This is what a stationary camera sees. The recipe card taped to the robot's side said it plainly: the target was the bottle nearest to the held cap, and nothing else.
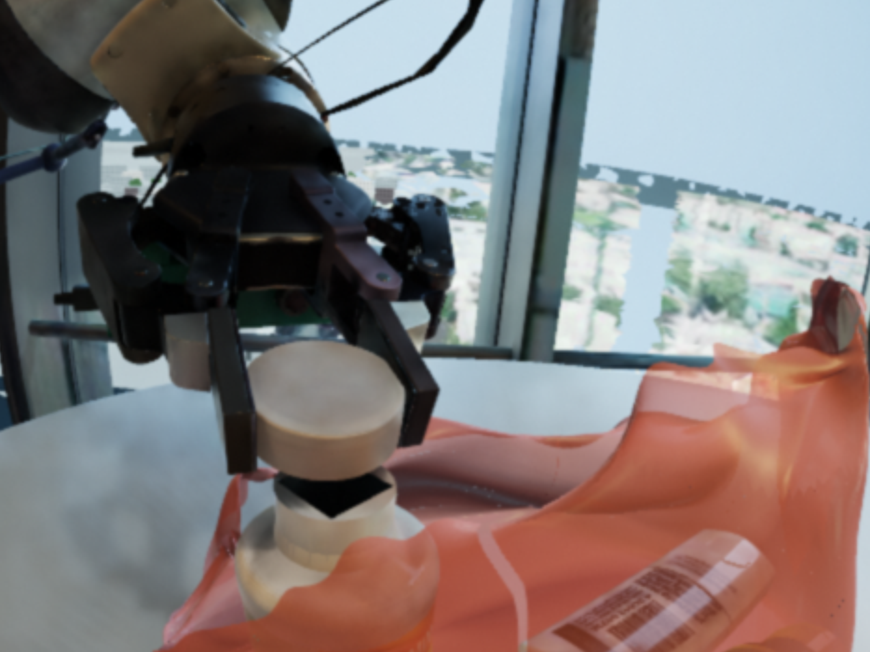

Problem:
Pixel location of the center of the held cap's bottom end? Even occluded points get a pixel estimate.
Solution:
(321, 424)

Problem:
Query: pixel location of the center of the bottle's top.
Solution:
(334, 483)

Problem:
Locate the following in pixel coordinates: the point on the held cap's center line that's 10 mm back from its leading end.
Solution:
(323, 391)

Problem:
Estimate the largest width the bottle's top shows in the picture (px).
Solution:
123 px

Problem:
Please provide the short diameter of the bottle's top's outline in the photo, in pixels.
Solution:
68 px

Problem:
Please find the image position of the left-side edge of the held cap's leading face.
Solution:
(243, 419)

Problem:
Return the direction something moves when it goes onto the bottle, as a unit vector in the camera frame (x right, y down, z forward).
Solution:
[-0.12, 0.96, 0.27]

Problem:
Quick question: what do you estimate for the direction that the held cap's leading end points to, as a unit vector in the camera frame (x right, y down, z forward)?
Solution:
[-0.22, 0.87, 0.44]

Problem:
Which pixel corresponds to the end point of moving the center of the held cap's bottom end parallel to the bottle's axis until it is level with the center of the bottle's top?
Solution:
(322, 470)

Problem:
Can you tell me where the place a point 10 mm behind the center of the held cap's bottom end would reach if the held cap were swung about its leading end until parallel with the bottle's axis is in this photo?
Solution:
(321, 387)

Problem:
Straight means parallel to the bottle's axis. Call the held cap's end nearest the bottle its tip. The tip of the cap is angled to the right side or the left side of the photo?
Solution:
It is angled to the left side.

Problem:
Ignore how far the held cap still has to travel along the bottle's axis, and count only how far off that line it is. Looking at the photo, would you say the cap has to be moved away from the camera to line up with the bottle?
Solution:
No

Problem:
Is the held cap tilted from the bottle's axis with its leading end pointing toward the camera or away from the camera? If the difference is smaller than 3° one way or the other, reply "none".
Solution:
Away

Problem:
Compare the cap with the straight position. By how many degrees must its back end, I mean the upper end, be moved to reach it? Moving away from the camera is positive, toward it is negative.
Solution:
+12.2°
